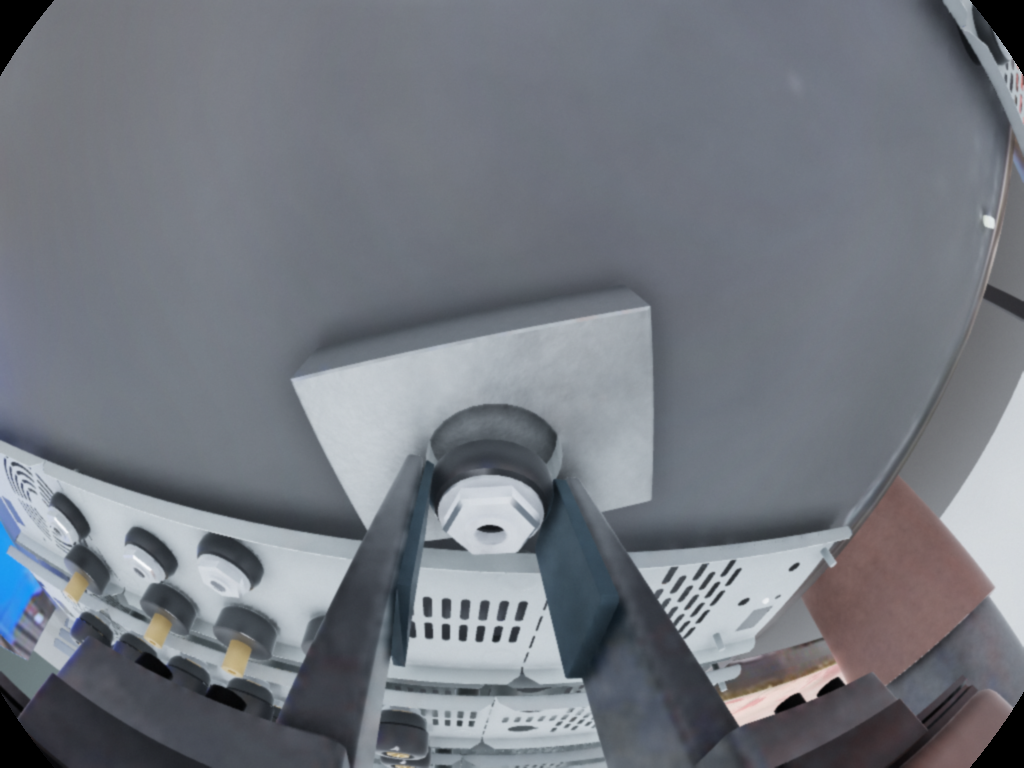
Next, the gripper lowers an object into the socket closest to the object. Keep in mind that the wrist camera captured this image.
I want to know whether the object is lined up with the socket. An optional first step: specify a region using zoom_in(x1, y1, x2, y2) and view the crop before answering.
zoom_in(380, 340, 600, 560)
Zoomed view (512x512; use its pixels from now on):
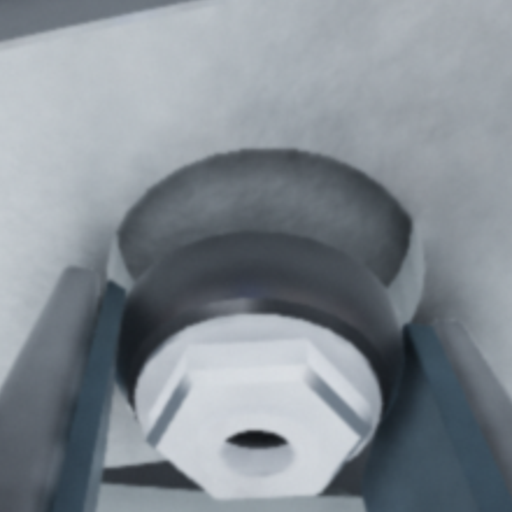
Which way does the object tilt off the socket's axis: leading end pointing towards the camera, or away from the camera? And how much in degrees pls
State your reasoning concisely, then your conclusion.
If it were straight, the object would be seen about 42° from end-on
It's seen about 44° from end-on
Its tail end leans 44 - 42 = 2° away from the camera, so its leading end points towards the camera
Final answer: 2° towards
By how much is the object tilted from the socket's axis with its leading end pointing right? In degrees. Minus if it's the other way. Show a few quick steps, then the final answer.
Leading end at (259, 344)
10 mm back along its center line: (257, 414)
If it were straight, that would be at (261, 413)
The difference has a component of 3.9 px left
At about 10.41 px/mm, that's 3.9 / 10.41 = 0.4 mm
Its tail end leans asin(0.4 / 10) = 2° that way, so its leading end points right
Final answer: 2
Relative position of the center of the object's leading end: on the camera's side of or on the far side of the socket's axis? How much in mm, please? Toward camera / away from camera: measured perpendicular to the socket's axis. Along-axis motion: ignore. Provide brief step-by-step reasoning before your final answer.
Leading end at (259, 344), socket at (266, 284)
Gap along the axis ≈ 4.0 mm
Pushed straight in, it lands at (258, 319)
Its miss has a component of 34.2 px away from the camera
Scale that way ≈ 7.21 px/mm
Offset = 34.2 / 7.21 = 4.7 mm
Final answer: 4.7 mm to the far side
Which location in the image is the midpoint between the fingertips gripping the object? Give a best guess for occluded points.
(251, 392)
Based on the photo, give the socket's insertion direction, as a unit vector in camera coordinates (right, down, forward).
[-0.06, -0.47, 0.88]
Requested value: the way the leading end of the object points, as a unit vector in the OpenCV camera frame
[-0.02, -0.49, 0.87]
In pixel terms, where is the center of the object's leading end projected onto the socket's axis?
(267, 309)
